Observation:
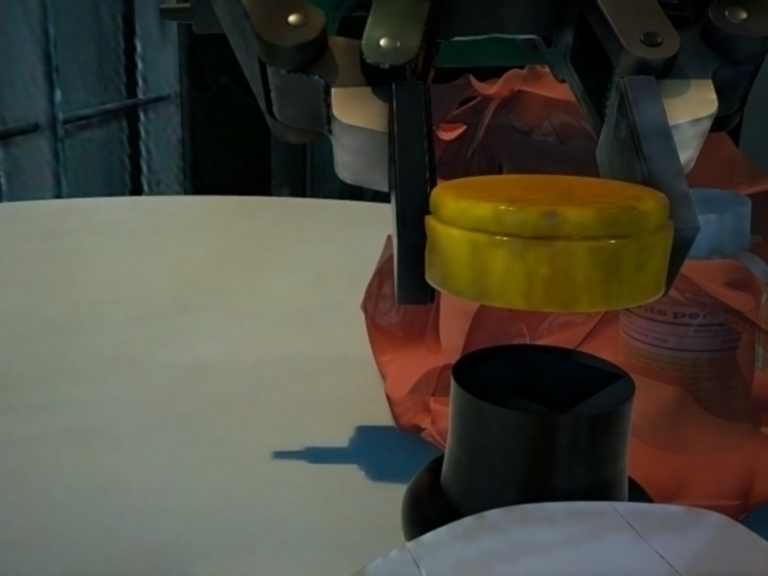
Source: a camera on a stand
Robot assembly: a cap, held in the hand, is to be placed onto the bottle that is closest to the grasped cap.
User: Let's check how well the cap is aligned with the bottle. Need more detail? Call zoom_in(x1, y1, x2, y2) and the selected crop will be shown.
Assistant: zoom_in(358, 0, 768, 410)
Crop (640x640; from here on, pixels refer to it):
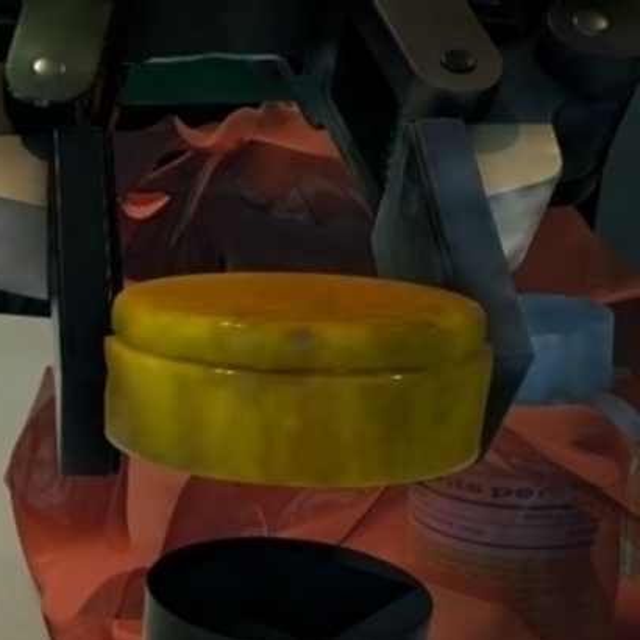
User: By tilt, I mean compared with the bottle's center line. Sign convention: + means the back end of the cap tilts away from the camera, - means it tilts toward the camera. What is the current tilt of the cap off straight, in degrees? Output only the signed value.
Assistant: +2
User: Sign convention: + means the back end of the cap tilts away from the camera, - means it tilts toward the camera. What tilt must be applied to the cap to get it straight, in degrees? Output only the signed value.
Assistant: -2
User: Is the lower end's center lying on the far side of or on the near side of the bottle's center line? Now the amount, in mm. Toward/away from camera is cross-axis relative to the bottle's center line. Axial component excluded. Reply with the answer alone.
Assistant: Far side, 1.8 mm
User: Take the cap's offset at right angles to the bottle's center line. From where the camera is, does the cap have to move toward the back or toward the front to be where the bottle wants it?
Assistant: front
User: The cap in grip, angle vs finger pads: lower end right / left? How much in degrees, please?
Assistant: Left, 2°
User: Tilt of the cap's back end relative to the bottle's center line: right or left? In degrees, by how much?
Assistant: Left, 1°
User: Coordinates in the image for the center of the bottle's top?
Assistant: (287, 586)
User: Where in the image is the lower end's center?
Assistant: (287, 434)
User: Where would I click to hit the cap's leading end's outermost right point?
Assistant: (478, 445)
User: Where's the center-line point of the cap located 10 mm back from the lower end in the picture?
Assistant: (293, 344)
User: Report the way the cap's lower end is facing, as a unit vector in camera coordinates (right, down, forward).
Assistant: [-0.01, 0.96, 0.26]
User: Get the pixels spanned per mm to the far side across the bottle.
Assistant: 3.5
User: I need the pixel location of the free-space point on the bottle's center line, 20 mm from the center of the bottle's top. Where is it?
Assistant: (301, 414)
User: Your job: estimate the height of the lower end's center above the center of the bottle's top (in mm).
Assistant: 17.1 mm
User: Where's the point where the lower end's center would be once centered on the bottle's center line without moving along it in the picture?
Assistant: (299, 440)
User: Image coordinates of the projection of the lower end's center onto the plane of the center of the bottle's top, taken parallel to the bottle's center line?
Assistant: (276, 579)
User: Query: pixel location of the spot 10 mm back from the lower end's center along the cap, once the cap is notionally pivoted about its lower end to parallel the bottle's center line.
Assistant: (294, 344)
